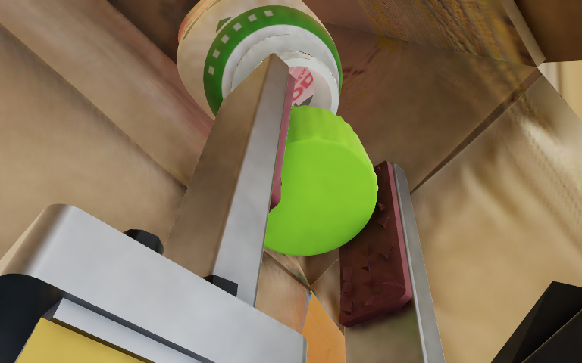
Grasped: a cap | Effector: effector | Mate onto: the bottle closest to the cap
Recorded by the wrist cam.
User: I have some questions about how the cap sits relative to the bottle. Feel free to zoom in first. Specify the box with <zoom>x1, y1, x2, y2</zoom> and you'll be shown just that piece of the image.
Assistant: <zoom>170, 0, 460, 290</zoom>
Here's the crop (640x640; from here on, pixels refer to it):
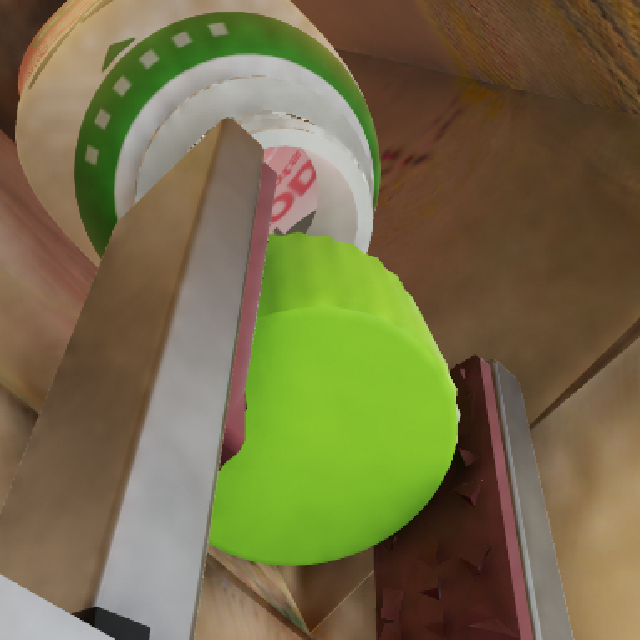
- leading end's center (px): [285, 367]
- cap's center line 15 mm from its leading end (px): [306, 440]
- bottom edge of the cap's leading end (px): [282, 484]
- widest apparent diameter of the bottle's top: 196 px
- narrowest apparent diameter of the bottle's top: 181 px
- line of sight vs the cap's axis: 30 degrees
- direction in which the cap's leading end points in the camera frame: [-0.12, -0.51, 0.85]
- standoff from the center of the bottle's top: 23 mm
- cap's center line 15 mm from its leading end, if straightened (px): [321, 423]
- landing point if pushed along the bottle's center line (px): [243, 303]
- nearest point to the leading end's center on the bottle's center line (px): [331, 277]
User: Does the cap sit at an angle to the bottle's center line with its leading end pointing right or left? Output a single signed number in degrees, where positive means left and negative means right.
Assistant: -6
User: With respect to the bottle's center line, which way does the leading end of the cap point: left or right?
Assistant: right
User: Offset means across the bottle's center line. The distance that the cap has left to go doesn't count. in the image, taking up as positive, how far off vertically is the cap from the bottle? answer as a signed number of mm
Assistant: -10 mm
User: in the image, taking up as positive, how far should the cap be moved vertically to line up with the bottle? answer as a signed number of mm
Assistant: +10 mm
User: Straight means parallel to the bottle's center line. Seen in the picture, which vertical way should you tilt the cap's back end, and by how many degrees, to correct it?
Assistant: Up, 7°
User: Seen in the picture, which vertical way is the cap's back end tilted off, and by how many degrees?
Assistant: Down, 7°
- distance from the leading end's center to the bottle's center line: 11 mm
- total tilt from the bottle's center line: 9 degrees
